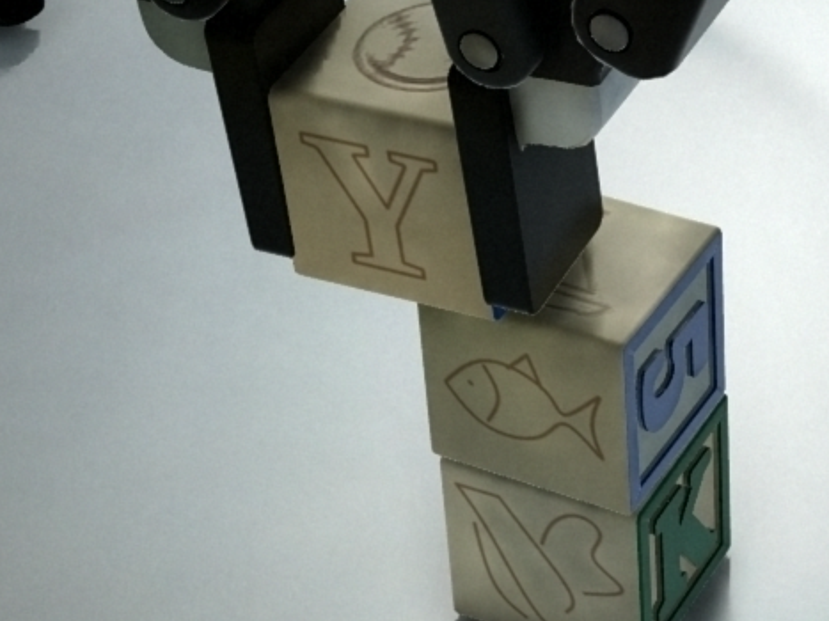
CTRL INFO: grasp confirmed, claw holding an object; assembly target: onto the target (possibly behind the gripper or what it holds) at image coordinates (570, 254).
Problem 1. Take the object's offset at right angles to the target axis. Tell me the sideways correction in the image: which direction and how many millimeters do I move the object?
Right, 15.9 mm

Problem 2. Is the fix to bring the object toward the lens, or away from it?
Toward the lens, 2.3 mm.

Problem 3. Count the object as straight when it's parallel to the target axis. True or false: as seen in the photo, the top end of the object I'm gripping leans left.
True

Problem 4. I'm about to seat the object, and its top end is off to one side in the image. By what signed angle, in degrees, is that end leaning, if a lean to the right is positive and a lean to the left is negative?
-3°

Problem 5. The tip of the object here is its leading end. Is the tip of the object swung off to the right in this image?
Yes.
